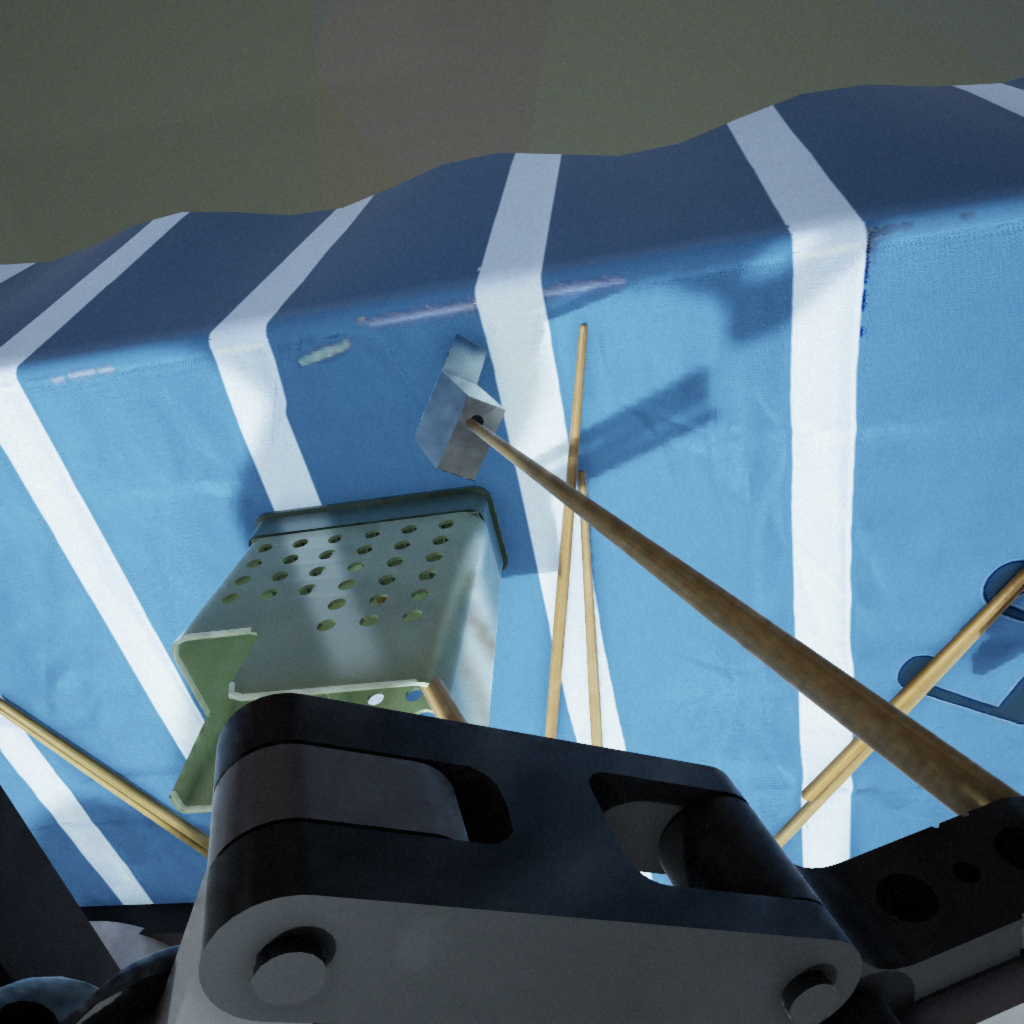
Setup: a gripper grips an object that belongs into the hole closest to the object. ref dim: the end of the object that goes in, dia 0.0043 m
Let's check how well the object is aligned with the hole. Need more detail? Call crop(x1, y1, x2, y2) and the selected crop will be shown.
crop(420, 360, 520, 460)
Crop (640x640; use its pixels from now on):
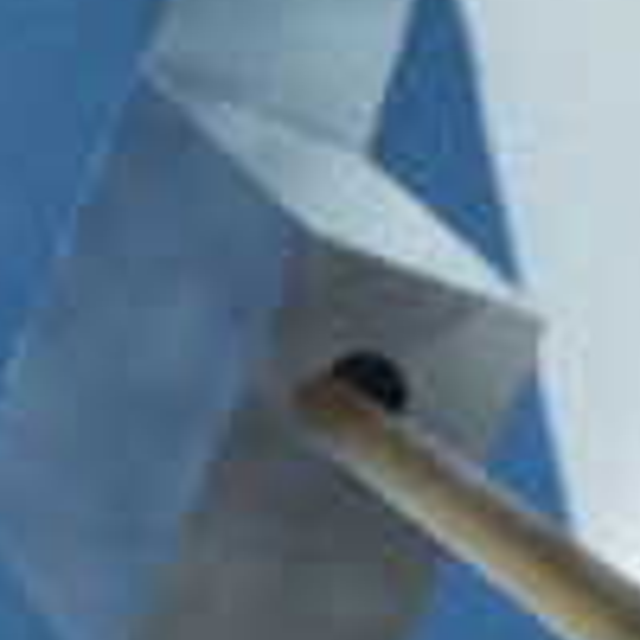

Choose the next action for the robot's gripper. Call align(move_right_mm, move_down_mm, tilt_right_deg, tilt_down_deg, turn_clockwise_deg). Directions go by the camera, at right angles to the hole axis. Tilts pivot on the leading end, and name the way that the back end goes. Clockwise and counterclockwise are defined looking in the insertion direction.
align(4.0, 1.4, -2, 3, 0)
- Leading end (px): (310,395)
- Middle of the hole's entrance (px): (361,399)
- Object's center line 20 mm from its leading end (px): (428,482)
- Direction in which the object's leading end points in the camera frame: [-0.38, -0.34, 0.86]
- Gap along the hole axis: 0.002 m
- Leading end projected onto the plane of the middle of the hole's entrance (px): (298,383)
